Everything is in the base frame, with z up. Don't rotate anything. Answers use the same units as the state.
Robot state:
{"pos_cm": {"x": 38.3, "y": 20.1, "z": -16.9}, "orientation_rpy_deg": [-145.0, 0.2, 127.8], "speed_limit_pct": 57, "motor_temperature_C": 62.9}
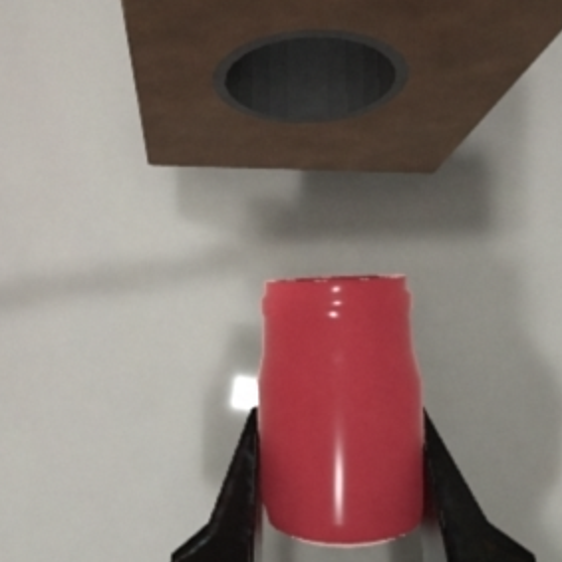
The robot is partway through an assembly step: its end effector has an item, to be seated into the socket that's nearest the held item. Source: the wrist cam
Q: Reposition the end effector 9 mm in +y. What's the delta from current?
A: {"x": 0.0, "y": 0.9, "z": 0.0}
